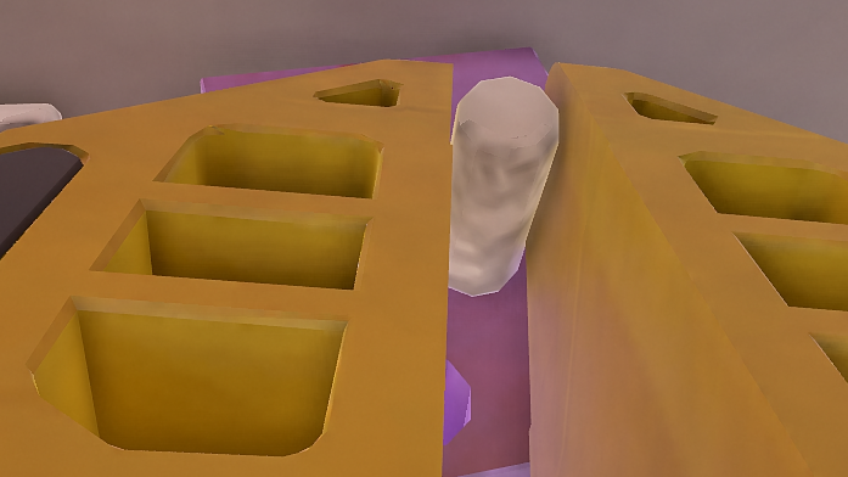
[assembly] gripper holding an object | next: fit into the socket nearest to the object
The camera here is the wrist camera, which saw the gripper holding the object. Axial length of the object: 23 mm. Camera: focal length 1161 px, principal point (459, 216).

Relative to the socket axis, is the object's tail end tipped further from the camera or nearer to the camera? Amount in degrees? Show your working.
If it were straight, the object would be seen about 45° from end-on
It's seen about 30° from end-on
Its tail end leans 45 - 30 = 15° nearer to the camera, so its leading end points further from the camera
=> nearer, 15°

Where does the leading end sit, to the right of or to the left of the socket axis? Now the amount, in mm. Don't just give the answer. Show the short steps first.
Leading end at (472, 262), socket at (410, 398)
Gap along the axis ≈ 17.7 mm
Pushed straight in, it lands at (452, 386)
Its miss has a component of 40.0 px to the right
Scale that way ≈ 10.08 px/mm
Offset = 40.0 / 10.08 = 4.0 mm
=> right, 4.0 mm

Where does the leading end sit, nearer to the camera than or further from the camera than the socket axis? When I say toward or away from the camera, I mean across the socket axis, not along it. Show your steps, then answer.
Leading end at (472, 262), socket at (410, 398)
Gap along the axis ≈ 17.7 mm
Pushed straight in, it lands at (452, 386)
Its miss has a component of 18.0 px further from the camera
Scale that way ≈ 8.02 px/mm
Offset = 18.0 / 8.02 = 2.2 mm
=> further
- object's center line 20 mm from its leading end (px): (505, 134)
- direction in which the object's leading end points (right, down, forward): [-0.11, 0.51, 0.85]
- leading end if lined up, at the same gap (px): (426, 274)
